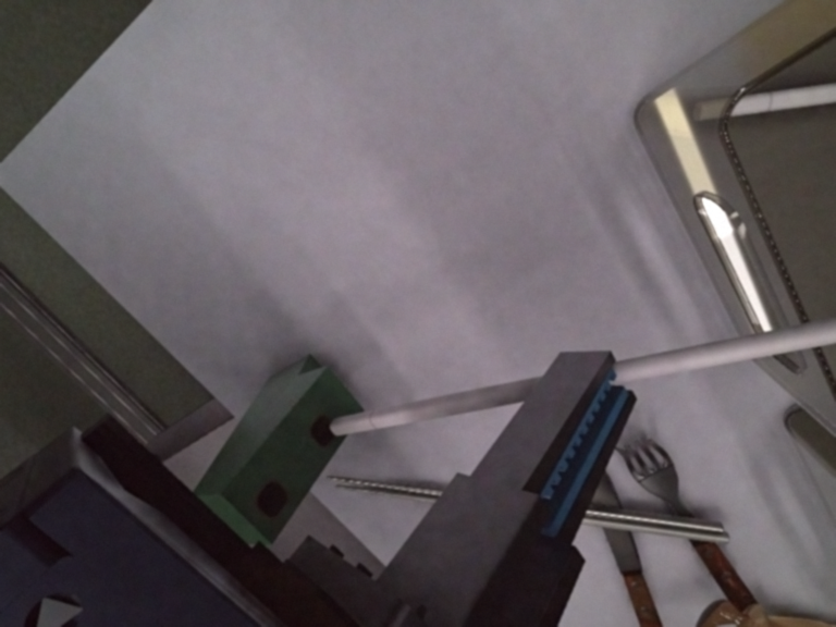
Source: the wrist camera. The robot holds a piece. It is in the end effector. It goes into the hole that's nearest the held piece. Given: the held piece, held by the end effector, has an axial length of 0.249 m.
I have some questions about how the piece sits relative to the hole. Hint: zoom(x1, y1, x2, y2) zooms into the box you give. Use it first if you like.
zoom(280, 370, 390, 480)
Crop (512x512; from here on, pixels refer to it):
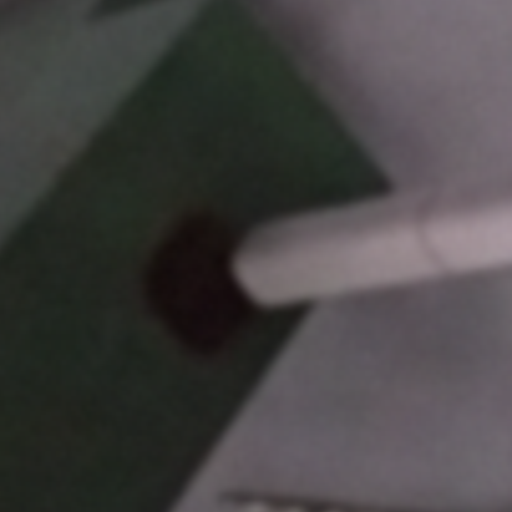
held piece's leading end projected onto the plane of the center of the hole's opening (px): (237, 269)
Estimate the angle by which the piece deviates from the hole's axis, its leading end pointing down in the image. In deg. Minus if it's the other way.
0
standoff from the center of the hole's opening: 4 mm
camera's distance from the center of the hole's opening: 22.3 cm
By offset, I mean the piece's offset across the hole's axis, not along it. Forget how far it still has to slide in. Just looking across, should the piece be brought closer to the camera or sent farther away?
closer
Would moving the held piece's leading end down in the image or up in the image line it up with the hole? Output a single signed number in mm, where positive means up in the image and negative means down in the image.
-1
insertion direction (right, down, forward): [-0.73, 0.27, 0.63]
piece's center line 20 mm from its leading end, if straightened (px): (395, 239)
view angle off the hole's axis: 36°
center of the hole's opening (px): (203, 283)
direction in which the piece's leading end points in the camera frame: [-0.75, 0.27, 0.60]
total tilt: 2°
